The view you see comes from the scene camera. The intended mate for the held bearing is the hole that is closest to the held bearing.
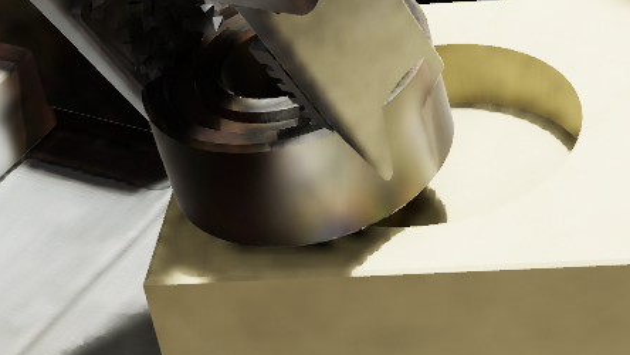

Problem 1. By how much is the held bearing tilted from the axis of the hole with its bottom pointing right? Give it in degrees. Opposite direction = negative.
4
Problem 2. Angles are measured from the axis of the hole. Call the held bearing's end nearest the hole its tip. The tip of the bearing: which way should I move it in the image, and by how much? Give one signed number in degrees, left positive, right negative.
4°
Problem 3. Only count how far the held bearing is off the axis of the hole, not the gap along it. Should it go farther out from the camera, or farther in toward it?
Farther out from the camera, 5.0 mm.
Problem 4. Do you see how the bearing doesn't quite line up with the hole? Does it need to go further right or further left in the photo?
It needs to go further right.
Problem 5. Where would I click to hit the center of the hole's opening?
(429, 131)
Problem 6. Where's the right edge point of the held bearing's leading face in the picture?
(454, 121)
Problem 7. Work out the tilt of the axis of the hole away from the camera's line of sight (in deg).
55°
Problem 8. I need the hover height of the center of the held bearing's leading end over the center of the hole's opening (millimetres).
3.1 mm
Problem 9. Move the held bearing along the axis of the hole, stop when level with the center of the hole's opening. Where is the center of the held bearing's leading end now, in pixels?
(317, 171)
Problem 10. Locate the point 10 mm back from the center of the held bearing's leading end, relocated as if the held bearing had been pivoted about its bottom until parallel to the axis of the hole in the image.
(304, 110)
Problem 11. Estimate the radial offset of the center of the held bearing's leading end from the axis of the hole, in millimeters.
21.2 mm
